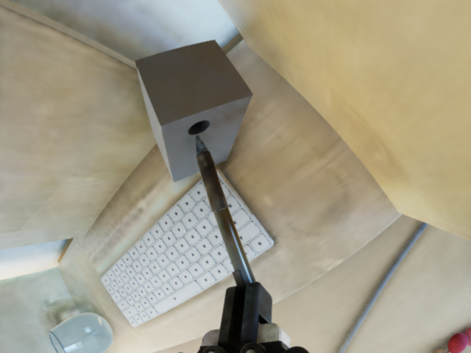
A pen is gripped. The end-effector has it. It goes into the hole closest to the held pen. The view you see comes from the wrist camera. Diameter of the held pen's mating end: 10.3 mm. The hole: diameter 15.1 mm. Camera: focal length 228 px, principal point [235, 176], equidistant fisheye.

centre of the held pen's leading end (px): [197, 135]
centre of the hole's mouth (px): [199, 127]
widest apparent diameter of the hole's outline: 24 px
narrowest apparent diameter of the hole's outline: 11 px
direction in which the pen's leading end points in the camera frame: [-0.33, -0.93, 0.19]
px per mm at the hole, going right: 1.6
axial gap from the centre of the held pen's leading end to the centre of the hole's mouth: 2.1 mm
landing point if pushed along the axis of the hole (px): [195, 133]

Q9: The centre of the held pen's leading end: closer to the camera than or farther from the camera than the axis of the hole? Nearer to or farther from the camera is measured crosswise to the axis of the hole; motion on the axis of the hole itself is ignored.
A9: farther

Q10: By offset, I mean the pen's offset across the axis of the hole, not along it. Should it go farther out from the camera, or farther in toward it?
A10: Farther in toward the camera, 5.0 mm.

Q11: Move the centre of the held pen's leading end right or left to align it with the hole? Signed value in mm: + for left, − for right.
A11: -3.3

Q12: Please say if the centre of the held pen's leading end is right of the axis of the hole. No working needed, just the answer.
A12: no
